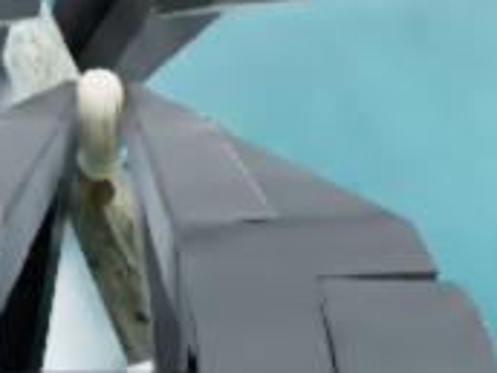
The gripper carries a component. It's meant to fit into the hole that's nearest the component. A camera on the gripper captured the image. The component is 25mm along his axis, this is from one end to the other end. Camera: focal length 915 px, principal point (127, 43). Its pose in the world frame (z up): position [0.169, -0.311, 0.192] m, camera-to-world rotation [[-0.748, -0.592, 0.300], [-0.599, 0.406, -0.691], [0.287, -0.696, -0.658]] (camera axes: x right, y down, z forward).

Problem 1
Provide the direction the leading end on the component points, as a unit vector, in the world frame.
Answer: [-0.19, -0.20, -0.96]
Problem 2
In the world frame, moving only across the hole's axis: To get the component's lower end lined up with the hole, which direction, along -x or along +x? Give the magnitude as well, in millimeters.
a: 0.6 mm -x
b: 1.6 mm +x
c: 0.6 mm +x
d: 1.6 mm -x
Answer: d
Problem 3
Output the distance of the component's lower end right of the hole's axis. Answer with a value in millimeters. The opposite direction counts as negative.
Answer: -1.0
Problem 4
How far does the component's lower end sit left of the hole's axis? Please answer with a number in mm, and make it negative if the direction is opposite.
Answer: 1.0
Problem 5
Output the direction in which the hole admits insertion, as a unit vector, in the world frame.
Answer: [0.00, 0.00, -1.00]
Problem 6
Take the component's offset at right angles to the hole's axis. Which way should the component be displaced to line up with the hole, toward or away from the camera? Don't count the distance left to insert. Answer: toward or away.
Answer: toward
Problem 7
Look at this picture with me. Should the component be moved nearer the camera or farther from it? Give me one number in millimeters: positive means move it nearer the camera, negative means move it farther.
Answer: +1.7 mm
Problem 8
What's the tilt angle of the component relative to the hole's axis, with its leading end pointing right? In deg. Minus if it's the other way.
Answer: 14
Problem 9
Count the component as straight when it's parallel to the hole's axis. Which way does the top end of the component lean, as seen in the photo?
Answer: Left
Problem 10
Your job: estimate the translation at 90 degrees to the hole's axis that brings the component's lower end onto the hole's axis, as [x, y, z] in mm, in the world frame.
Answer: [-1.6, 1.3, 0.0]
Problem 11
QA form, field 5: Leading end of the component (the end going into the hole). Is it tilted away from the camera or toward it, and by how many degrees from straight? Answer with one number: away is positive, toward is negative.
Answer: 7°
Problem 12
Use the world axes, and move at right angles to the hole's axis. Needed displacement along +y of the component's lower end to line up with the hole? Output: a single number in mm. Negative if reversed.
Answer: 1.3
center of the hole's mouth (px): (96, 189)
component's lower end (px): (100, 167)
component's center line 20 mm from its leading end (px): (99, 98)
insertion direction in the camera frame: [-0.29, 0.70, 0.66]
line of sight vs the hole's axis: 40°
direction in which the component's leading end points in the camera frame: [-0.02, 0.70, 0.71]
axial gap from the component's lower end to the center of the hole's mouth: 4.3 mm
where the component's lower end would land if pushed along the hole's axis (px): (94, 181)
